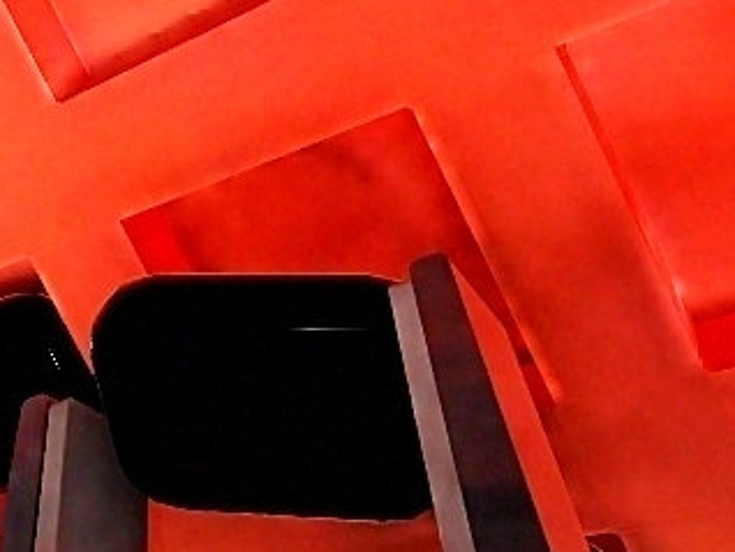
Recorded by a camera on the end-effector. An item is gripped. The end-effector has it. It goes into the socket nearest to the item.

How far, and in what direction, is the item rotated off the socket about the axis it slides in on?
23.5 degrees clockwise
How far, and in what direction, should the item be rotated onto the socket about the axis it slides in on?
23.5 degrees counterclockwise
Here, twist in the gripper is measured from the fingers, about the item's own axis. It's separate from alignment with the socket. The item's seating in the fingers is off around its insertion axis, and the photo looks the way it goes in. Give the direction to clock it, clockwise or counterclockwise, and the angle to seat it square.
counterclockwise, 23.6°
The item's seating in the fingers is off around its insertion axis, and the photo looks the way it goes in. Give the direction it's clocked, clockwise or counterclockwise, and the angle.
clockwise, 23.6°
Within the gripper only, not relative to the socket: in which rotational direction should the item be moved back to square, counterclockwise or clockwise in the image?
Counterclockwise
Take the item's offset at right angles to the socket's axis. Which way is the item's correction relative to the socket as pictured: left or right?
Right
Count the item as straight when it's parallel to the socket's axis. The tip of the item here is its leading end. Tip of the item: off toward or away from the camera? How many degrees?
Toward, 7.2°
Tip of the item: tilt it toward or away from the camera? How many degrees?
Away, 7.2°
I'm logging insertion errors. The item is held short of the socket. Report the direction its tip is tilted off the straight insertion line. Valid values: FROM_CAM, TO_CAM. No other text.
TO_CAM
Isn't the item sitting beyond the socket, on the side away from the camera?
No
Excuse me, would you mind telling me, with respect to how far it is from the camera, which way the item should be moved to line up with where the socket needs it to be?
Farther from the camera
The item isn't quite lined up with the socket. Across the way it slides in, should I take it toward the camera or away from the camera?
away
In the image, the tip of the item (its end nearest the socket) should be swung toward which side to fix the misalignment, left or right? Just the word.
right
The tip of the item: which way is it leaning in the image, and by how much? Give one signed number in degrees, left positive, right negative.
12.1°
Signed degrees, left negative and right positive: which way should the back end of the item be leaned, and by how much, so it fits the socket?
-12.1°
